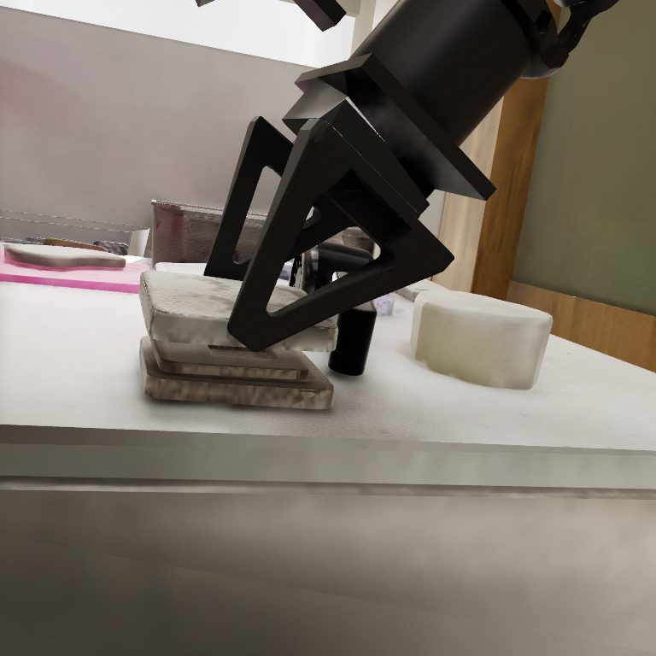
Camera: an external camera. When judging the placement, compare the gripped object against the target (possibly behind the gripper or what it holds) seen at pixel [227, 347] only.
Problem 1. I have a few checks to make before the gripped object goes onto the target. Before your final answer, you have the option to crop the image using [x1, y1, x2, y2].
[80, 190, 390, 500]
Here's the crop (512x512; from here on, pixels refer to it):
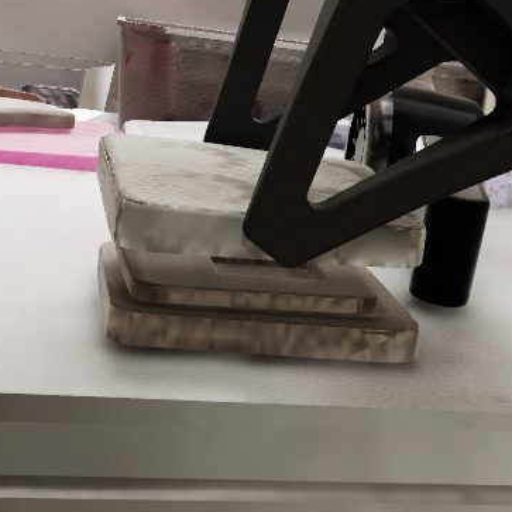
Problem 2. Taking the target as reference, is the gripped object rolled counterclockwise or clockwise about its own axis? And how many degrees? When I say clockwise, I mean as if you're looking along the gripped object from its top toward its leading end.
counterclockwise, 4 degrees
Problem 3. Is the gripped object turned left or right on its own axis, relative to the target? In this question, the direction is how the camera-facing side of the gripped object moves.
right
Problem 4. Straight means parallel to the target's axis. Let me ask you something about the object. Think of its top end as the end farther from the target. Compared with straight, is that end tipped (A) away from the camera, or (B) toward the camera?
B
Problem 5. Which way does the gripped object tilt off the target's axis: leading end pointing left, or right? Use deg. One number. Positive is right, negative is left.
0
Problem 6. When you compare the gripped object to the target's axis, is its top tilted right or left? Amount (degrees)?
0 degrees
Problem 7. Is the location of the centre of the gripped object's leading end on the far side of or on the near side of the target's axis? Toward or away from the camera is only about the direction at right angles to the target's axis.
near side
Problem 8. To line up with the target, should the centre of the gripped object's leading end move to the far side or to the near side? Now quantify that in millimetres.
far side, 25.9 mm
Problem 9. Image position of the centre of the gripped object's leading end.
(259, 213)
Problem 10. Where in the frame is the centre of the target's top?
(242, 260)
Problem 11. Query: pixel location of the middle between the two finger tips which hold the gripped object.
(240, 199)
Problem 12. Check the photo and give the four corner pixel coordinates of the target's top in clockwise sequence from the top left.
(118, 226), (336, 244), (386, 298), (121, 280)
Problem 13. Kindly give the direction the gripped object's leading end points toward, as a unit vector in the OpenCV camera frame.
[-0.15, 0.96, 0.25]
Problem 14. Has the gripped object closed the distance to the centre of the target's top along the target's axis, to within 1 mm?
no
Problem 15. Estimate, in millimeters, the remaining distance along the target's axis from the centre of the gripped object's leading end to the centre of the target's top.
18.3 mm
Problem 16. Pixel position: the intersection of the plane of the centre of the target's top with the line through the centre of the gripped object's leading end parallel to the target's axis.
(251, 283)
